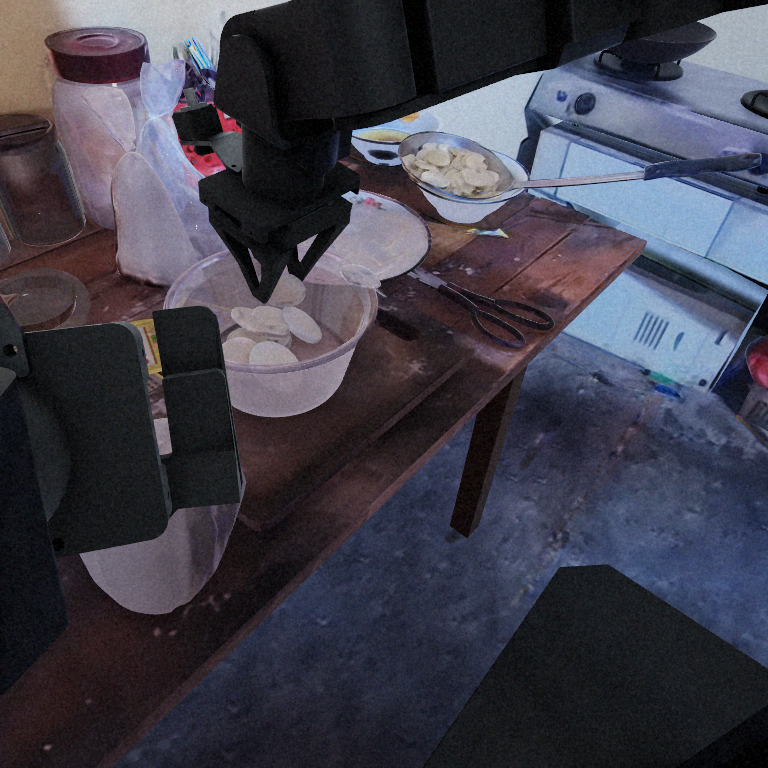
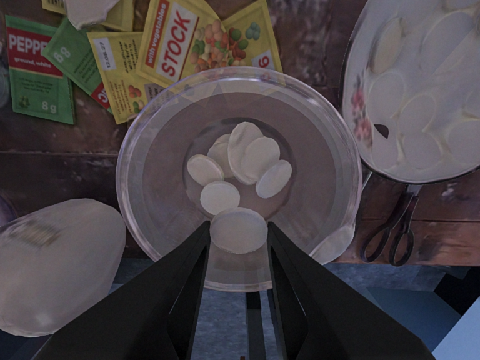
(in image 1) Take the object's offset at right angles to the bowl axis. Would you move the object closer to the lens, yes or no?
No

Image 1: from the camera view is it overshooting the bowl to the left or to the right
to the right

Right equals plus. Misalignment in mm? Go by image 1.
6.5 mm

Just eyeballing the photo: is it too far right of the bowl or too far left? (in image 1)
It's too far right.

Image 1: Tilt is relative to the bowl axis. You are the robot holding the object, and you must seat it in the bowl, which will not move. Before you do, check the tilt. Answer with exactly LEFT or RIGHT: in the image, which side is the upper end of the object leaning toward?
RIGHT

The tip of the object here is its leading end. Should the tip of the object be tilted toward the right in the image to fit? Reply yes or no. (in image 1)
yes

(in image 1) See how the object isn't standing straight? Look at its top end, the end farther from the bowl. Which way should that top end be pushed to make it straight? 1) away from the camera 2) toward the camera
1

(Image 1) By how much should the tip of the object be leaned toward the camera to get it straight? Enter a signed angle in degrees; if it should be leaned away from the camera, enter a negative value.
7.8°

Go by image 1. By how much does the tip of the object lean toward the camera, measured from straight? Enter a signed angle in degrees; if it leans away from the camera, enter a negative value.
-7.8°
